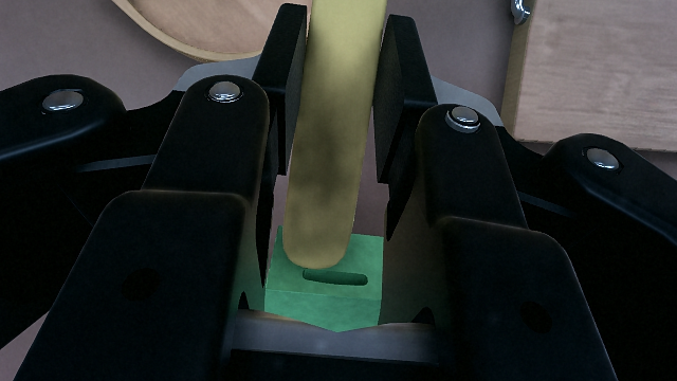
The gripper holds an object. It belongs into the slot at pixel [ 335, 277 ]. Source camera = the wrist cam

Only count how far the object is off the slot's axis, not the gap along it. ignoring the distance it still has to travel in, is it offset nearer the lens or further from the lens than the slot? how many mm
further from the lens, 2.0 mm

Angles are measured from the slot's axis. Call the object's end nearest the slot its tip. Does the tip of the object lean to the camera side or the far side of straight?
It leans to the camera side, by 6°.

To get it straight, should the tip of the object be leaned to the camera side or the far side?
Lean it 6° to the far side.

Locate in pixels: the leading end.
[312, 267]

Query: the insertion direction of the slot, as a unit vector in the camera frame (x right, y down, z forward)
[-0.15, 0.75, 0.65]

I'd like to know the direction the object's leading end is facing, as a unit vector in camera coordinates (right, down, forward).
[-0.15, 0.81, 0.57]

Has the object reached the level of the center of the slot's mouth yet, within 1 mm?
yes

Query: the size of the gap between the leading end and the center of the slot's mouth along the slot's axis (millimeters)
0.9 mm

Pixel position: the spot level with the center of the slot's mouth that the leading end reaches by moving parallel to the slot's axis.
[311, 268]
